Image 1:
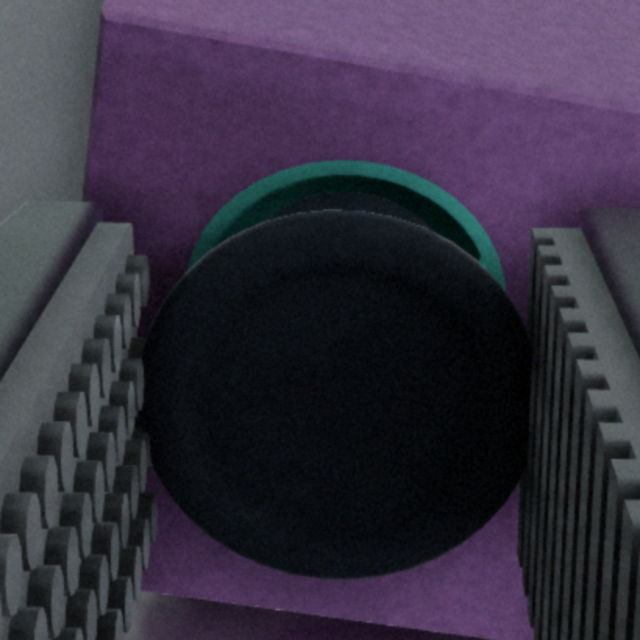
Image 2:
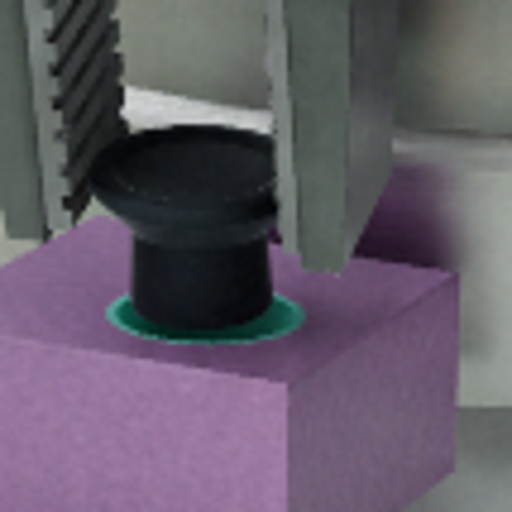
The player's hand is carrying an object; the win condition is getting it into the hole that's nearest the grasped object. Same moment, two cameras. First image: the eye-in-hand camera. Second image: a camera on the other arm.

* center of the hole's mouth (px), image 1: [345, 305]
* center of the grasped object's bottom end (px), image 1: [345, 300]
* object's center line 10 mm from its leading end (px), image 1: [341, 362]
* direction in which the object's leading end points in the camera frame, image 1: [0.00, -0.45, 0.89]
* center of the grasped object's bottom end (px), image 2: [202, 301]
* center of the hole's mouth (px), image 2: [206, 314]
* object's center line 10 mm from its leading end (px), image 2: [199, 221]
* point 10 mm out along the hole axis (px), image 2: [206, 230]
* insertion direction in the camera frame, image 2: [-0.05, 0.91, 0.41]
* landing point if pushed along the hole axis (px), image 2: [202, 318]
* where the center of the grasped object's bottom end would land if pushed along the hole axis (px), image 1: [345, 285]
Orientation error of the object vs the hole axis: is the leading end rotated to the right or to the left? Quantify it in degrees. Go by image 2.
2 degrees right
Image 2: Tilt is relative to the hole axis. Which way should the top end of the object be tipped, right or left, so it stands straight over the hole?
It should be tipped right.
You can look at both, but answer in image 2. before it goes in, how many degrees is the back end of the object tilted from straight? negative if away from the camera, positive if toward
+8°
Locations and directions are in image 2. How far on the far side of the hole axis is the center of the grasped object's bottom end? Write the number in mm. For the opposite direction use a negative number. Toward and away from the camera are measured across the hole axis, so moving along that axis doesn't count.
-1.6
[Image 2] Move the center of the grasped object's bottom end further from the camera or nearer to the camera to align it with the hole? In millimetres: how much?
1.6 mm further
